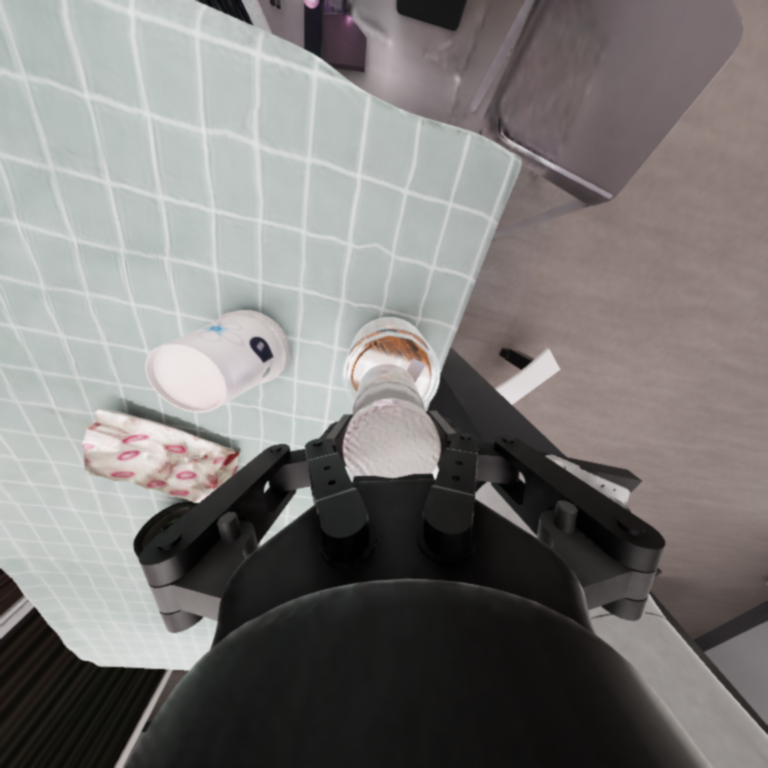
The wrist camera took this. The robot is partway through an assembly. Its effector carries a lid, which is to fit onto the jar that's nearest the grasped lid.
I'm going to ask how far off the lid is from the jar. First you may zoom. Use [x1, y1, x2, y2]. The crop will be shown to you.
[330, 330, 490, 490]
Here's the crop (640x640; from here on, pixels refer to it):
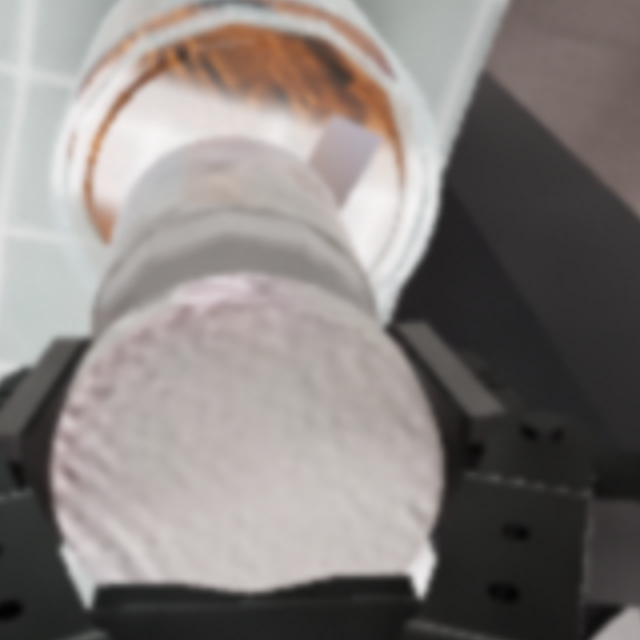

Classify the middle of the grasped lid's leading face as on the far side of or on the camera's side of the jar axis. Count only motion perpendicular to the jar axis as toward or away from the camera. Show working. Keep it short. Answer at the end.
Leading end at (244, 444), jar at (236, 365)
Gap along the axis ≈ 16.1 mm
Pushed straight on, it lands at (239, 380)
Its miss has a component of 15.5 px away from the camera
Scale that way ≈ 5.04 px/mm
Offset = 15.5 / 5.04 = 3.1 mm
=> far side

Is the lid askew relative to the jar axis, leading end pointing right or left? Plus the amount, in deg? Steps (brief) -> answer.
Leading end at (244, 444)
10 mm back along its center line: (246, 482)
If it were straight, that would be at (247, 491)
The difference has a component of 0.9 px left
At about 7.2 px/mm, that's 0.9 / 7.2 = 0.1 mm
Its tail end leans asin(0.1 / 10) = 1° that way, so its leading end points right
=> right, 1°

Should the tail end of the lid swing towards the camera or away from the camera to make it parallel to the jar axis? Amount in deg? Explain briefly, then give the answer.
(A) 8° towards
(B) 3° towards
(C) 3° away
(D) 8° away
Leading end at (244, 444)
10 mm back along its center line: (246, 482)
If it were straight, that would be at (247, 491)
The difference has a component of 8.0 px towards the camera
At about 5.58 px/mm, that's 8.0 / 5.58 = 1.4 mm
Its tail end leans asin(1.4 / 10) = 8° that way, so its leading end points away from the camera
=> D

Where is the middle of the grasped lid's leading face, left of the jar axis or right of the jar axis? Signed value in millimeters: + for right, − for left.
0.3
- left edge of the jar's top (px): (88, 375)
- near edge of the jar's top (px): (226, 232)
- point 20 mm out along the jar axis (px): (242, 445)
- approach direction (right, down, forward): [-0.02, -0.42, 0.91]
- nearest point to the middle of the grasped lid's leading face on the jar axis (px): (241, 427)
